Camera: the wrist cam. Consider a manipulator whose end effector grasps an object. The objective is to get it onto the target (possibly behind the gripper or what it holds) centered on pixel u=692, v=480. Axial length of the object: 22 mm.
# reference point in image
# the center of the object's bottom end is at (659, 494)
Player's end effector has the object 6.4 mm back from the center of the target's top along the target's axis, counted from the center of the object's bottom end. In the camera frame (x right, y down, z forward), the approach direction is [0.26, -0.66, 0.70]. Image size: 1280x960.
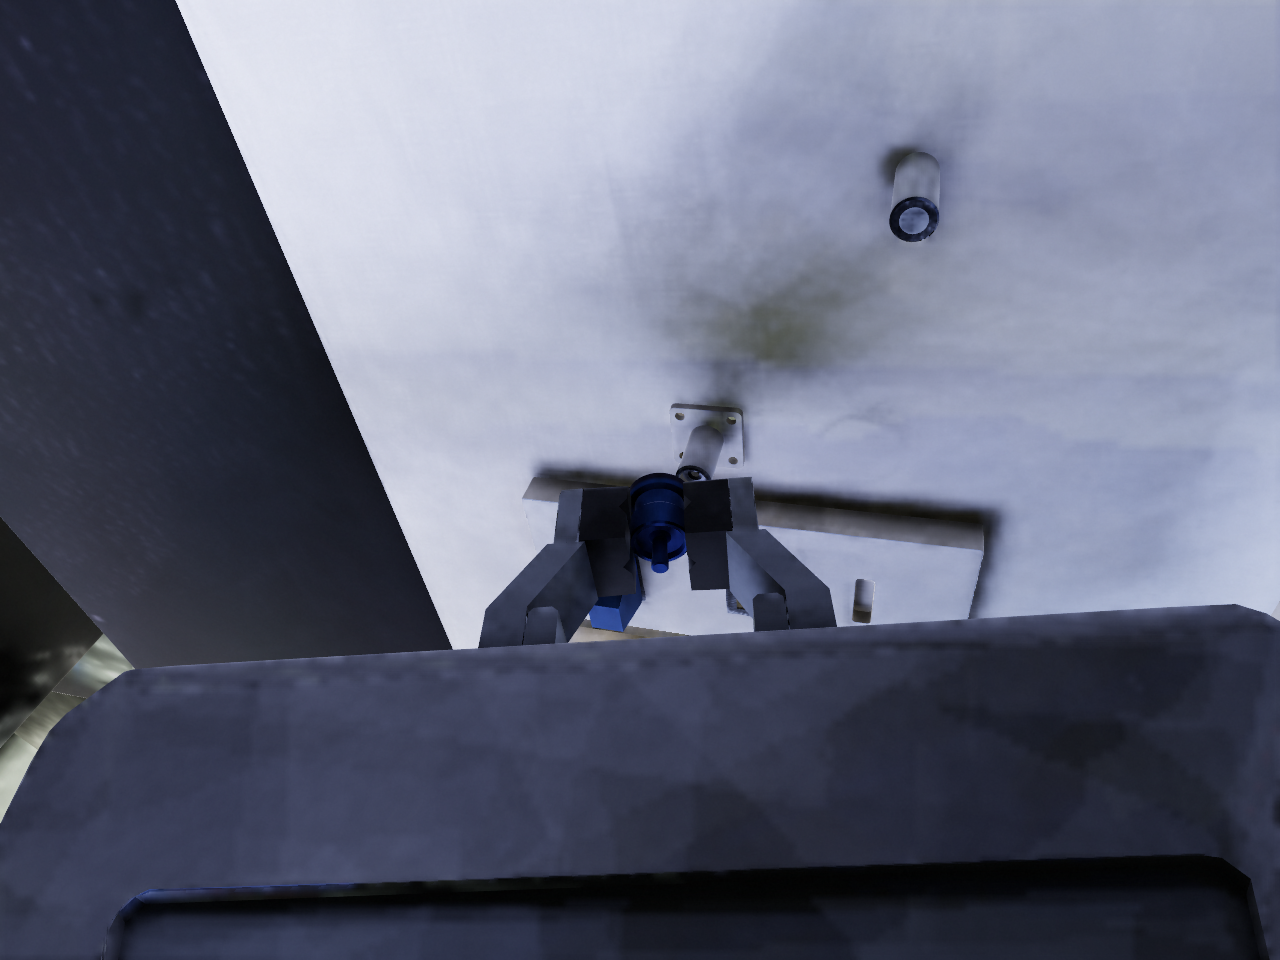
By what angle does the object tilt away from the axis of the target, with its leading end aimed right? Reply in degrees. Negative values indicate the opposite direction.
-14
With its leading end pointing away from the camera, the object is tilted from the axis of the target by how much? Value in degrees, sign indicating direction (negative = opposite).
4
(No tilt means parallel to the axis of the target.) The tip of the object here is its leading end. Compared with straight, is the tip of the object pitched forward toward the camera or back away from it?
The tip is pitched back away from the camera.
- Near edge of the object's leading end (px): (666, 471)
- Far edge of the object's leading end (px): (652, 516)
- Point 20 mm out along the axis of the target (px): (671, 543)
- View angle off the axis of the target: 44°
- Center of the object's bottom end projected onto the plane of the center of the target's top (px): (666, 475)
